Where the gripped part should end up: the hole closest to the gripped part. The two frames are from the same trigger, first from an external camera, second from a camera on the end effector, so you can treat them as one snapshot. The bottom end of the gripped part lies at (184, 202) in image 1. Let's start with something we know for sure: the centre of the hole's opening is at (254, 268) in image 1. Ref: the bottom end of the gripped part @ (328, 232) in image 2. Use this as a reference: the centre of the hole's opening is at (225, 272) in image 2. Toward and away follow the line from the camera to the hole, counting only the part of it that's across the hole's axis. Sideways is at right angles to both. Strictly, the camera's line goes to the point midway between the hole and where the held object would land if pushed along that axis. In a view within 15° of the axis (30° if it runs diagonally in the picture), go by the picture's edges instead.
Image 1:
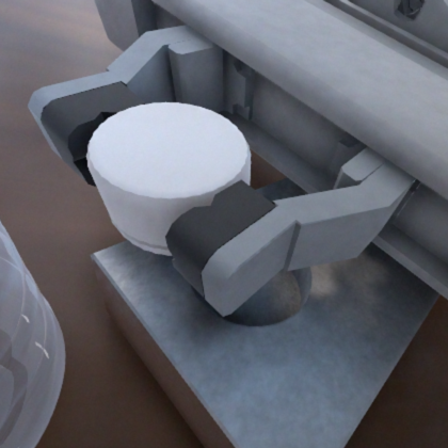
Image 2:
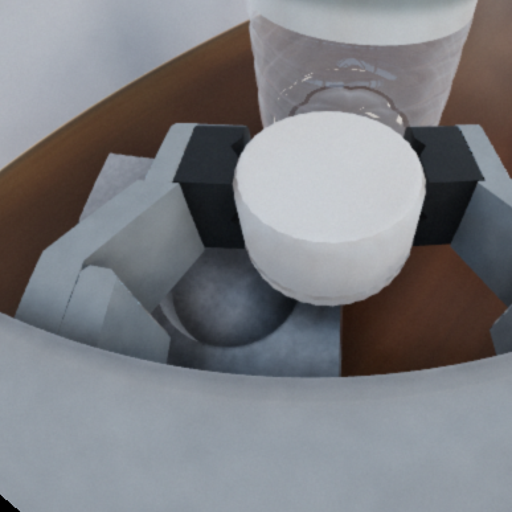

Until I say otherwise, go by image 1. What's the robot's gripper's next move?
Tilt the gripped part's upper end 6 deg right and 7 deg away from the camera, pivoting on its lower end. Shift the gripped part 19.6 mm right and 10.3 mm toward the camera. Then slide it straight in.

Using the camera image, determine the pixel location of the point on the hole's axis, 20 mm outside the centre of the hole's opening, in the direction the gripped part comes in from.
(271, 215)

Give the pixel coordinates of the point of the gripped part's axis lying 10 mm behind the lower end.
(179, 173)

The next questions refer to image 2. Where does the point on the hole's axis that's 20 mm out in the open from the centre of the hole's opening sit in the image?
(197, 230)

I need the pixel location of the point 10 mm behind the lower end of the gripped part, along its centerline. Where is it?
(328, 198)

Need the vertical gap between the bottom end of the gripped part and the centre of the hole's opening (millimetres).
9.3

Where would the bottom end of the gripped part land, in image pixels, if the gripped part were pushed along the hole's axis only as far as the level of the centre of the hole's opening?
(327, 251)

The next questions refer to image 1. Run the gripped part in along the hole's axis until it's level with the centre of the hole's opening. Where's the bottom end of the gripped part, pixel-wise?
(183, 227)

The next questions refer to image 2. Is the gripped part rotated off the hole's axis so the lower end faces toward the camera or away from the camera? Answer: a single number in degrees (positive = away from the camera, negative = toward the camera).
-9
